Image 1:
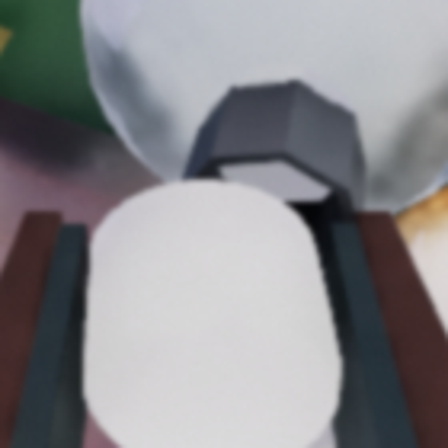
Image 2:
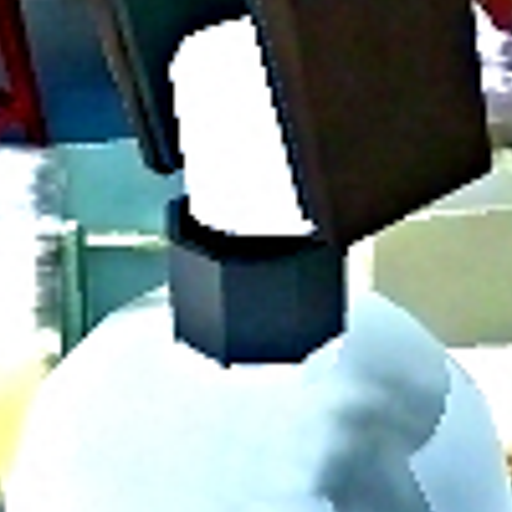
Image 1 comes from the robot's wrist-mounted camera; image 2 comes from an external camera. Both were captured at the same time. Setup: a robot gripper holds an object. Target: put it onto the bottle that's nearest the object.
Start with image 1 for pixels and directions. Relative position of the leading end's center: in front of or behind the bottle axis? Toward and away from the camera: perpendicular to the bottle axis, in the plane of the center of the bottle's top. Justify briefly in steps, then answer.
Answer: Image 1: leading end at [202, 266], bottle at [266, 223]
Image 2: leading end at [309, 190], bottle at [255, 216]
Let g be the gap along the axis, d the offset away from image 1's camera, and s the offset to the right in image 1
s ≈ -6.5 mm
In image 1 it looks 6.6 mm out along the axis: 0.7 g + 0.71 d + 0.03 s = 6.6
In image 2 it looks 6.3 mm across the axis (right is positive): 0.91 d - 0.42 s = 6.3
Solving: g = 5.7 mm, d = 3.9 mm
=> Behind

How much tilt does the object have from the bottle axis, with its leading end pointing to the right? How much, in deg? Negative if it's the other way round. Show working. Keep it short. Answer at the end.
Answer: Leading end at [202, 266]
10 mm back along its center line: [204, 333]
If it were straight, that would be at [185, 331]
The difference has a component of 18.9 px to the right
At about 8.89 px/mm, that's 18.9 / 8.89 = 2.1 mm
Its rear end leans asin(2.1 / 10) = 12° that way, so its leading end points to the left
=> -12

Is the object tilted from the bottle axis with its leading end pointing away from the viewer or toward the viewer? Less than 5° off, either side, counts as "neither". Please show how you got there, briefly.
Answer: Leading end at [202, 266]
10 mm back along its center line: [204, 333]
If it were straight, that would be at [185, 331]
The difference has a component of 1.6 px toward the viewer
At about 5.67 px/mm, that's 1.6 / 5.67 = 0.3 mm
Its rear end leans asin(0.3 / 10) = 2° that way, so its leading end points away from the viewer
=> neither
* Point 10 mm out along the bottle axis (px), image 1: [254, 284]
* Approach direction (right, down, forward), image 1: [0.20, -0.55, 0.81]
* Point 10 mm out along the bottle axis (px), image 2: [254, 143]
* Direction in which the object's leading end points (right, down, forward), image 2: [0.16, 0.92, 0.36]
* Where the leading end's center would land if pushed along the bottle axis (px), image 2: [308, 232]
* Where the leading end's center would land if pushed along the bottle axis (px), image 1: [211, 233]

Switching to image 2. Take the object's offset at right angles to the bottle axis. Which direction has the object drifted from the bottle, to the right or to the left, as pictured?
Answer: It has drifted to the right.

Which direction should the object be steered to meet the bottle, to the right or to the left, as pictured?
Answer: It should be steered to the left.

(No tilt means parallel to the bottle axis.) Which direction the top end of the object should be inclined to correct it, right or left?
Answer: It should be inclined to the right.

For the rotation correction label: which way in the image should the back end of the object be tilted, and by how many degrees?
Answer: Right, 7°
